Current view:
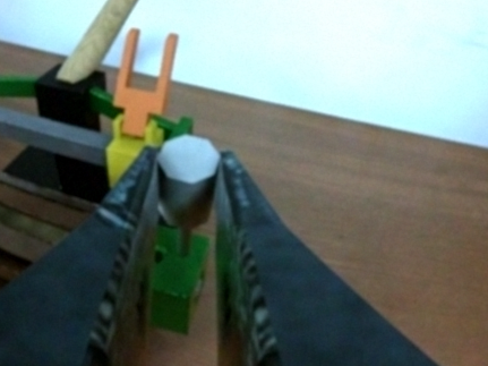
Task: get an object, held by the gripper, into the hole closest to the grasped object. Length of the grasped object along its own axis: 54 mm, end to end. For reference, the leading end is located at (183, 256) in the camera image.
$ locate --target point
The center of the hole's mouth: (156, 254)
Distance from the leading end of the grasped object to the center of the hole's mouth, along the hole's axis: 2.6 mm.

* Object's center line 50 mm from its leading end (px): (188, 167)
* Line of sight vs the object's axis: 26 deg
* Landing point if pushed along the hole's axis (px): (183, 261)
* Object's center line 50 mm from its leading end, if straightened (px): (188, 138)
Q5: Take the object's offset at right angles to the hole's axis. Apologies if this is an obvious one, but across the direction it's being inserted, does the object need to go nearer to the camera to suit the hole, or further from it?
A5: further
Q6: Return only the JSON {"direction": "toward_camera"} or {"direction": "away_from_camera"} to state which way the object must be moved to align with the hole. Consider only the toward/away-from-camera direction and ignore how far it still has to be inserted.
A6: {"direction": "away_from_camera"}
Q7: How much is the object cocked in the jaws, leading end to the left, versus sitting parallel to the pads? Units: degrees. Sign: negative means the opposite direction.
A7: 1
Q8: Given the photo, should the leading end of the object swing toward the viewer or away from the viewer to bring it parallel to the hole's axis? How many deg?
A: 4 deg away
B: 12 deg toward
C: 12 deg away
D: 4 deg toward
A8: B
